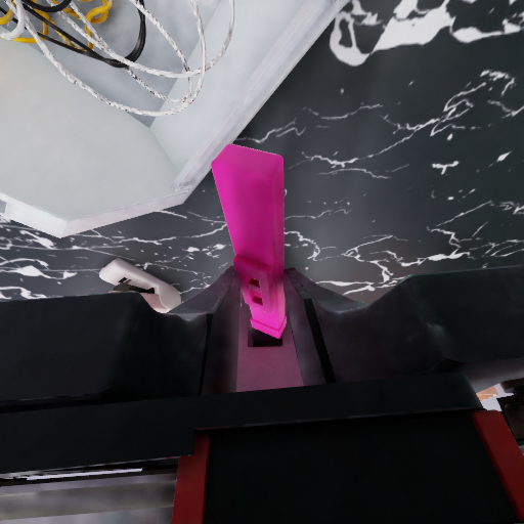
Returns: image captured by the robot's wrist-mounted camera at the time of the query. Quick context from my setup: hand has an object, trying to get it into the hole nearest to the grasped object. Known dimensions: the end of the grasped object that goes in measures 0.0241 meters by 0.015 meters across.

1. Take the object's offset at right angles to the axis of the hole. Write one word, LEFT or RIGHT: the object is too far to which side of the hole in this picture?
RIGHT
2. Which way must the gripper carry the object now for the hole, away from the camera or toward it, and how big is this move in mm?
Toward the camera, 4.3 mm.
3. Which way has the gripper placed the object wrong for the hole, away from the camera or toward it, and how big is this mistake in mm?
Away from the camera, 4.3 mm.
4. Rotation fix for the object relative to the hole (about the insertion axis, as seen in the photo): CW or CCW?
CCW
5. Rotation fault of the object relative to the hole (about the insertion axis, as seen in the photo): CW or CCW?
CW
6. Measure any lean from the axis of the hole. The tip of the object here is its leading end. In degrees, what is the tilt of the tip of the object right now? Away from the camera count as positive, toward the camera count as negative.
+6°
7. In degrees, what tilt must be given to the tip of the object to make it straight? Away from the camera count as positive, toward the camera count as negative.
-6°
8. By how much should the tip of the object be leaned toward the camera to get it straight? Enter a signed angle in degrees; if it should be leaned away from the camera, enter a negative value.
6°
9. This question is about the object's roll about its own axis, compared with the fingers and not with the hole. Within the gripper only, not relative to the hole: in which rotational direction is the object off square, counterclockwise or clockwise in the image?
Clockwise
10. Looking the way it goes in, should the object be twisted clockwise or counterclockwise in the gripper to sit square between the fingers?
It should be twisted counterclockwise in the gripper.
